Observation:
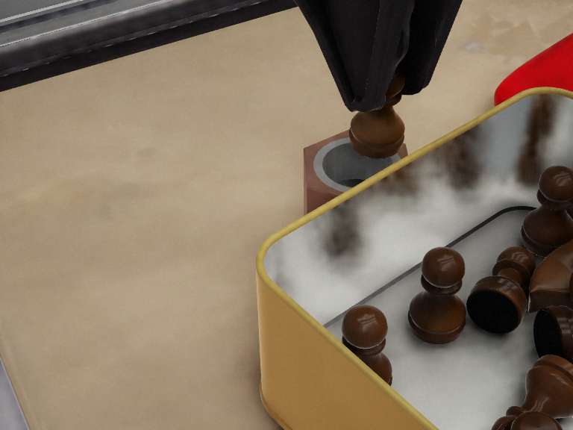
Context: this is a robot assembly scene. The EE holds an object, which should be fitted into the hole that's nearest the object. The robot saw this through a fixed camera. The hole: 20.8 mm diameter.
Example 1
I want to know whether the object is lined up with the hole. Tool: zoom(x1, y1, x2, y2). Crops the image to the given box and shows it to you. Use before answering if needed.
zoom(270, 50, 470, 250)
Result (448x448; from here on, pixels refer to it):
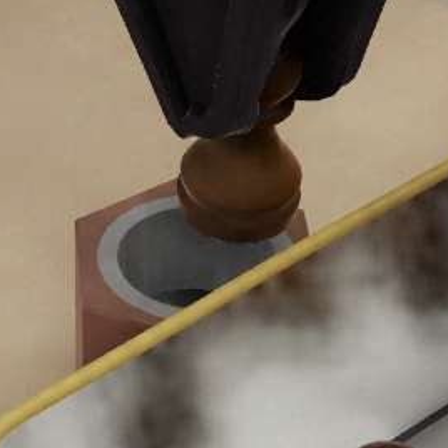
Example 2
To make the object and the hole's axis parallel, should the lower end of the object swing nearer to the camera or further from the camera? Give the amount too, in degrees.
2 degrees nearer
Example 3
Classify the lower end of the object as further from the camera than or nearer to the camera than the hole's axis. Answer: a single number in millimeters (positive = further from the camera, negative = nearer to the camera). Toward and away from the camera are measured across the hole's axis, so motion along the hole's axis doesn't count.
+6
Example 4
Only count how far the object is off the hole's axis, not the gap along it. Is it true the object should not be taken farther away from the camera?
Yes
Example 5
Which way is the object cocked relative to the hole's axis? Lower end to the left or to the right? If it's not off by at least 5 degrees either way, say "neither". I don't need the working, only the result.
neither
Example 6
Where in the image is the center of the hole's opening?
(196, 256)
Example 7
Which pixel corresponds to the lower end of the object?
(236, 208)
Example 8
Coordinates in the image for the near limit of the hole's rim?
(193, 308)
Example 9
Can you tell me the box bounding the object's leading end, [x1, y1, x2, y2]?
[176, 169, 296, 248]
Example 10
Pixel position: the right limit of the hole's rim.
(276, 259)
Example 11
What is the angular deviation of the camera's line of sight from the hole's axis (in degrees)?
50
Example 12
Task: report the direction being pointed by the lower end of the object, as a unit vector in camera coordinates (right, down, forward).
[-0.03, 0.71, 0.71]
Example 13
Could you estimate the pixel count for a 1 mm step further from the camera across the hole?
4.9
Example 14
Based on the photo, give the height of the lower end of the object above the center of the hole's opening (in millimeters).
4
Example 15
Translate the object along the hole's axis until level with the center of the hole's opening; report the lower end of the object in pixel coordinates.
(234, 230)
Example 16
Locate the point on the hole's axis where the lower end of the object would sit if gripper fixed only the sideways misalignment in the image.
(197, 233)
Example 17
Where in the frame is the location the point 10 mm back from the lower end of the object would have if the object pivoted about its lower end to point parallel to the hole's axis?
(239, 147)
